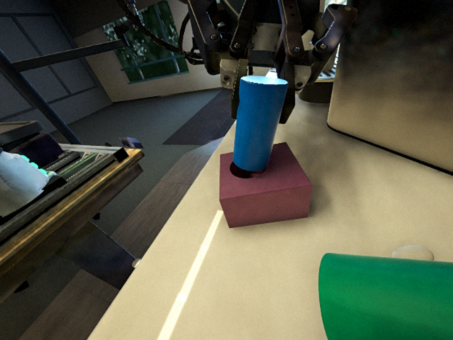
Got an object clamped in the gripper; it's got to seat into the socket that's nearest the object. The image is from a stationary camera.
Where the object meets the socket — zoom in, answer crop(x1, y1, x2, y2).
crop(190, 50, 360, 220)
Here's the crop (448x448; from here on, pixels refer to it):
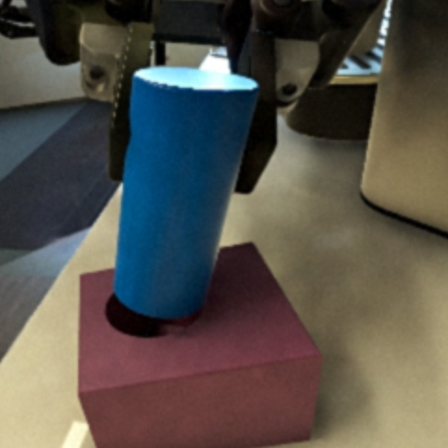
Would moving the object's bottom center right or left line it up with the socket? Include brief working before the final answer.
Bottom at [159, 291], socket at [154, 303]
Gap along the axis ≈ 6.2 mm
Pushed straight in, it lands at [161, 306]
Its miss has a component of 6.9 px right
Scale that way ≈ 3.05 px/mm
Offset = 6.9 / 3.05 = 2.3 mm
Answer: Left
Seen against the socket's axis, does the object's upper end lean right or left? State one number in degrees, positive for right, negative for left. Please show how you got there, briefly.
Bottom at [159, 291]
50 mm back along its center line: [187, 125]
If it were straight, that would be at [135, 131]
The difference has a component of 53.0 px right
At about 4.08 px/mm, that's 53.0 / 4.08 = 13.0 mm
Its upper end leans asin(13.0 / 50) = 15° that way, so its bottom points left
Answer: 15
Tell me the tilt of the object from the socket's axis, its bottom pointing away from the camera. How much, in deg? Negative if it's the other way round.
-1
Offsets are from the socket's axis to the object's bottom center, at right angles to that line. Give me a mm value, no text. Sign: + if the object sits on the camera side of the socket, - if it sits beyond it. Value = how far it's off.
2.1
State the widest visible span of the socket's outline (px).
101
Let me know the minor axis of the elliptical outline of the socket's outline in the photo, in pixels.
62
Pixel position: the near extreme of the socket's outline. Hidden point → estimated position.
[158, 336]
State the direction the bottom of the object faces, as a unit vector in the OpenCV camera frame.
[-0.06, 0.79, 0.61]
